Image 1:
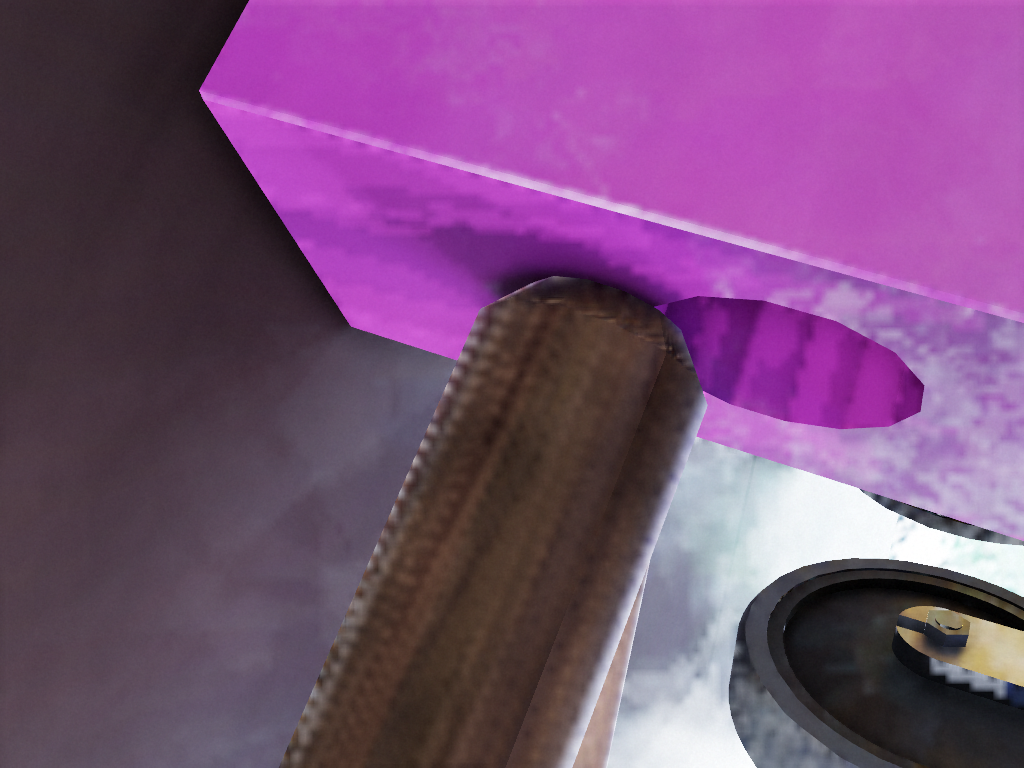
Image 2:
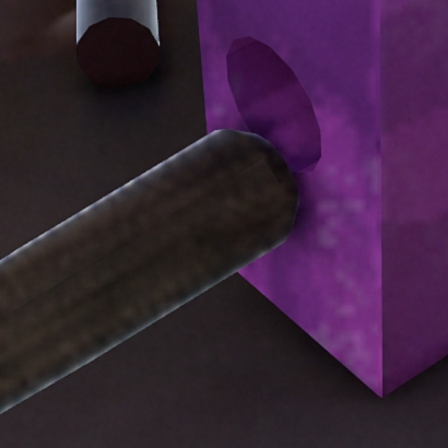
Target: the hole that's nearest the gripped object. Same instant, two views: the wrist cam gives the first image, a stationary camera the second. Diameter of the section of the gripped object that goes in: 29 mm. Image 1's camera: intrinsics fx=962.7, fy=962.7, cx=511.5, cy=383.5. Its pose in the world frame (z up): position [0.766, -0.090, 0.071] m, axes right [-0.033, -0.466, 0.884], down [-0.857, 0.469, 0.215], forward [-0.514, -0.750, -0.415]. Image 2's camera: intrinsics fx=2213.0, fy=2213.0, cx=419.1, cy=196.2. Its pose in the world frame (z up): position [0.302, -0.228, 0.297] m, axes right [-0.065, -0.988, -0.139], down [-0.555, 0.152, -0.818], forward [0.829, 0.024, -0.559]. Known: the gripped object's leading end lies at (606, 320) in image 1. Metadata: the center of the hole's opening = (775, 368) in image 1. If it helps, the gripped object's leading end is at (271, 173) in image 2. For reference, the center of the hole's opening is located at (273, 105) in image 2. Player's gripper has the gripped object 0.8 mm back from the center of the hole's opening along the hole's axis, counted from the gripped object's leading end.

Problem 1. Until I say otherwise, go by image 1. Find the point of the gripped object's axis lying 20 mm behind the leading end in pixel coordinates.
(544, 472)
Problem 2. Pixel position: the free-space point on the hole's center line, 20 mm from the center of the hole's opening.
(725, 529)
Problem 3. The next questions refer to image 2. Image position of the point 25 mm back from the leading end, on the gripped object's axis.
(180, 228)
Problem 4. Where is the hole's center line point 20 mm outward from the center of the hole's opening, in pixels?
(198, 146)
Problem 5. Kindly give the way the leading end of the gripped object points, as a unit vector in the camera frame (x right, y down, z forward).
[0.75, -0.48, 0.46]
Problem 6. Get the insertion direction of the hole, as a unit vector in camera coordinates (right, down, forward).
[0.75, -0.46, 0.48]
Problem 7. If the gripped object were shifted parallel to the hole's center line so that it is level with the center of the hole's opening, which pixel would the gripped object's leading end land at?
(273, 171)
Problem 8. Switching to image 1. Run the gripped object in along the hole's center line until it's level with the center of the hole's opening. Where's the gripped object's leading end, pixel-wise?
(608, 315)
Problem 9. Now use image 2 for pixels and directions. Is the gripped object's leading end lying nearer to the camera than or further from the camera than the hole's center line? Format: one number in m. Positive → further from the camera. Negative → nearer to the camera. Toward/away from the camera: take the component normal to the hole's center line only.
0.0160
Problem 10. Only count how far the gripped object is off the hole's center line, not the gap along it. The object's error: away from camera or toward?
Away from the camera.
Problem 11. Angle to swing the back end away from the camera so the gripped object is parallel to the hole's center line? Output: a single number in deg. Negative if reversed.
-1.2
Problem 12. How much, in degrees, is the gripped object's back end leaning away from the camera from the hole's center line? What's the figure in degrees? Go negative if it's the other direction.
1.2
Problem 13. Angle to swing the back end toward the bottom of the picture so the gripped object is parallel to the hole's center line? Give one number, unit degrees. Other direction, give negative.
-1.2
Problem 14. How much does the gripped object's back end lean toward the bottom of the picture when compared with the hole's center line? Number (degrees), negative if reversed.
1.2
